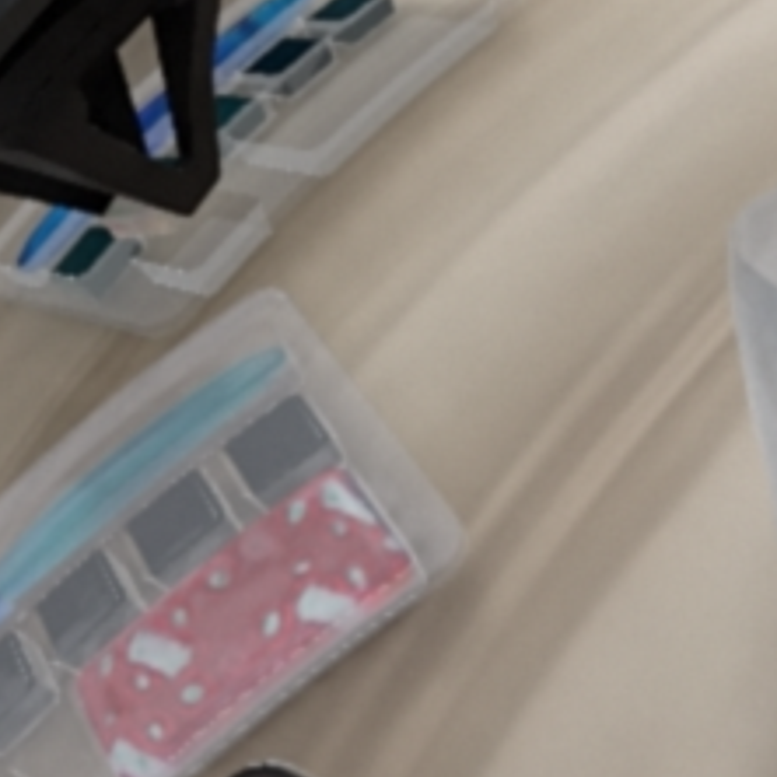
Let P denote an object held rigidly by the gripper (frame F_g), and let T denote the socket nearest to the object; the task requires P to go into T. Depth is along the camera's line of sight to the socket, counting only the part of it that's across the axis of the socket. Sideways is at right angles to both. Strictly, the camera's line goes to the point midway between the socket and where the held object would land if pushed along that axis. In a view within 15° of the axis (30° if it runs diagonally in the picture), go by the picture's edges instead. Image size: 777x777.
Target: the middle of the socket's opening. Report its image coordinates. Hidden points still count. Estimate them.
(192, 227)
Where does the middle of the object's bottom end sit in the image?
(163, 212)
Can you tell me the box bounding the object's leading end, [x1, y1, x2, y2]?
[115, 183, 212, 241]
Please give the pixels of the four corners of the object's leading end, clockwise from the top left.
(150, 189), (212, 183), (176, 236), (115, 241)
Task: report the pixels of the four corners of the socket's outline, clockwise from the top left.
(192, 185), (263, 198), (194, 273), (125, 257)
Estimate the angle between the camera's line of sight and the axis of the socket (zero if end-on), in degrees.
55
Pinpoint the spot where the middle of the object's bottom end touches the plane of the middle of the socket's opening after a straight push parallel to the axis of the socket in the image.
(180, 236)
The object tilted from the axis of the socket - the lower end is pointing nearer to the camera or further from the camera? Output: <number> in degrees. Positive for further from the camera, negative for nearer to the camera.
0
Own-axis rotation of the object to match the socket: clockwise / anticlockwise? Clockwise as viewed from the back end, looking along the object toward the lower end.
Clockwise
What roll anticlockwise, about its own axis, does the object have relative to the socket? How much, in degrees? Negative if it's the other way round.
15
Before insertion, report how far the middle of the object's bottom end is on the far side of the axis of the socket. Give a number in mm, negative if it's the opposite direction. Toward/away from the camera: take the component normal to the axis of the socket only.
-0.4
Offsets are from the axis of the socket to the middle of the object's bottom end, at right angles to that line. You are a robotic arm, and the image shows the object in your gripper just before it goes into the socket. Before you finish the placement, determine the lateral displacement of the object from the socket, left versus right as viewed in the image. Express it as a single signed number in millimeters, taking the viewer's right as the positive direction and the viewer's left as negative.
-4.0 mm
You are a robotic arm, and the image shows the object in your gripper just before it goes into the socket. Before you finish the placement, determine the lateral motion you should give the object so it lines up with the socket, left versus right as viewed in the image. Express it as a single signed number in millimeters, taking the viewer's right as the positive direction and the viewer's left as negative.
+4.0 mm
